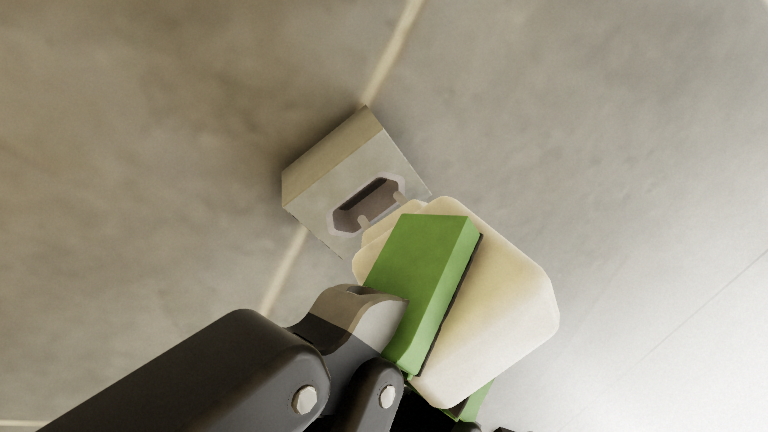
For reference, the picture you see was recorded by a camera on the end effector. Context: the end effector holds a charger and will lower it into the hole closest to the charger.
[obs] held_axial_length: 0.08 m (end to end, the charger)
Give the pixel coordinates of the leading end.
(379, 206)
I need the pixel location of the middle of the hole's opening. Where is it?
(365, 206)
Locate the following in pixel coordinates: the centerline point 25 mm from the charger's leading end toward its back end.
(402, 236)
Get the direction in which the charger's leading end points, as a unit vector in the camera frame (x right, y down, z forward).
[-0.35, -0.45, 0.82]
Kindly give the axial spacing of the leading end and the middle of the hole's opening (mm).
3 mm
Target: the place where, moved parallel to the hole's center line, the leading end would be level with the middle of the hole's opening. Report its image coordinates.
(378, 203)
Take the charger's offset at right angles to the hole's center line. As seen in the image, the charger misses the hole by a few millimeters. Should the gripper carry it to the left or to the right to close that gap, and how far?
To the left, 5 mm
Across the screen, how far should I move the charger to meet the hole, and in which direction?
5 mm to the left
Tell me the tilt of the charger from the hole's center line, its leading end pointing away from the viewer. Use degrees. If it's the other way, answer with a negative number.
1
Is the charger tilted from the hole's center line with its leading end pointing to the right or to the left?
Left
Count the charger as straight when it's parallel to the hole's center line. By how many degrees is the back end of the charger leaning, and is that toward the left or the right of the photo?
7°, toward the right.
